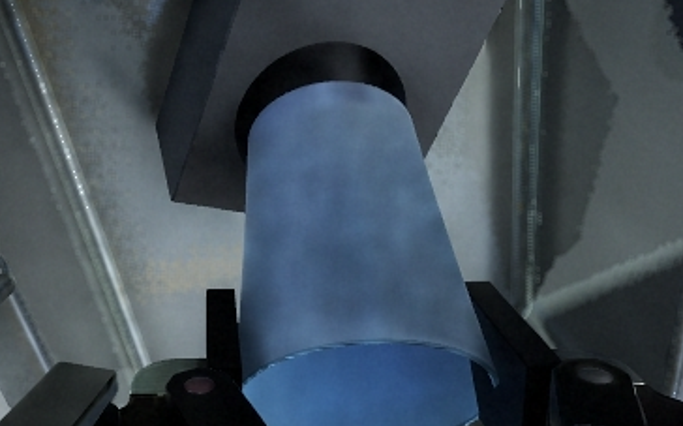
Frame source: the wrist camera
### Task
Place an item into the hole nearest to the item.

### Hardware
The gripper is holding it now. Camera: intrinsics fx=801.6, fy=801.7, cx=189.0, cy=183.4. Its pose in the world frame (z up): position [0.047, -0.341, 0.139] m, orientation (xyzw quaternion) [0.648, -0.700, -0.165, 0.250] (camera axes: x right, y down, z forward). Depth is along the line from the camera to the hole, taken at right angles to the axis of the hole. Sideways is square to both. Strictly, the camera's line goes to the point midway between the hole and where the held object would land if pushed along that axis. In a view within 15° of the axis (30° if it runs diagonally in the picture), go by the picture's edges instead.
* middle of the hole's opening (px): (321, 122)
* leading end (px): (329, 136)
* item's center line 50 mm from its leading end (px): (353, 323)
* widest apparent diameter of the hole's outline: 178 px
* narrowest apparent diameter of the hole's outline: 144 px
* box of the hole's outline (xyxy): [234, 41, 405, 193]
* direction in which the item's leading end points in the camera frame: [0.01, -0.78, 0.63]
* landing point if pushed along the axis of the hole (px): (321, 122)
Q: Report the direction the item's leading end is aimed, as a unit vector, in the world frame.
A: [0.29, -0.15, -0.94]
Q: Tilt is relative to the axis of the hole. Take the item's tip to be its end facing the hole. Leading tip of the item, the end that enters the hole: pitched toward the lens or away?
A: Toward the lens
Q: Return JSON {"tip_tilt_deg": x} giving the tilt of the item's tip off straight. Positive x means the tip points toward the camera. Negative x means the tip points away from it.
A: {"tip_tilt_deg": 11}
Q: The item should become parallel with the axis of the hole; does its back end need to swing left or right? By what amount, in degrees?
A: right, 16°
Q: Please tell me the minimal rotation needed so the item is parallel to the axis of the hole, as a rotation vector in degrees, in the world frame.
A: [9, 17, 0]
